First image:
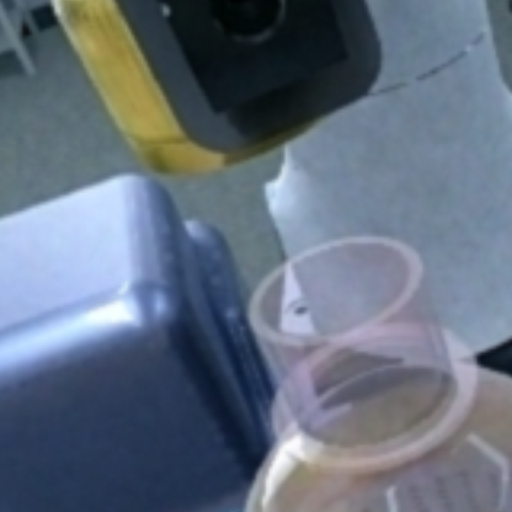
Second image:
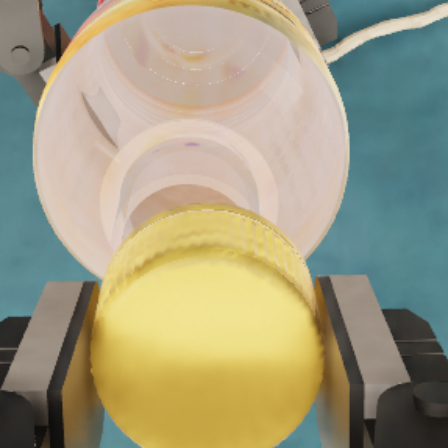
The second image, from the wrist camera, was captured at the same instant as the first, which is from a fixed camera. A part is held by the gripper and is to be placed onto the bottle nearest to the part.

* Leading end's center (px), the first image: [249, 103]
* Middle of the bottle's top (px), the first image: [334, 287]
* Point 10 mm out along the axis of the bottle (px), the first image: [311, 226]
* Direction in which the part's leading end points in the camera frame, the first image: [0.29, 0.69, 0.66]
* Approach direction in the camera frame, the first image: [0.22, 0.71, 0.66]
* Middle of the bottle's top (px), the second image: [187, 246]
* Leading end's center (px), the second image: [207, 305]
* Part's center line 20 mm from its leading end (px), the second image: [207, 362]
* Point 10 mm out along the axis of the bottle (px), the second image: [185, 270]
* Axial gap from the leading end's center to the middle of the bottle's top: 26.7 mm
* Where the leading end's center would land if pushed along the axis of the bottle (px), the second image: [208, 237]
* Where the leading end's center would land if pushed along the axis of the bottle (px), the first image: [318, 278]

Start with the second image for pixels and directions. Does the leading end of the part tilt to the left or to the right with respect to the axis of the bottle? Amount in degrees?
Left, 0.5 degrees

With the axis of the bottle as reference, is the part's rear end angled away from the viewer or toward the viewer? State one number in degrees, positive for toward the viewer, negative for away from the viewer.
+4.0

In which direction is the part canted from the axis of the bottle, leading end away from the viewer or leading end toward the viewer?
Away

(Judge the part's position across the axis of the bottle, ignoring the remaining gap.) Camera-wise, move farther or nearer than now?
Farther

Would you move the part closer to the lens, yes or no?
No
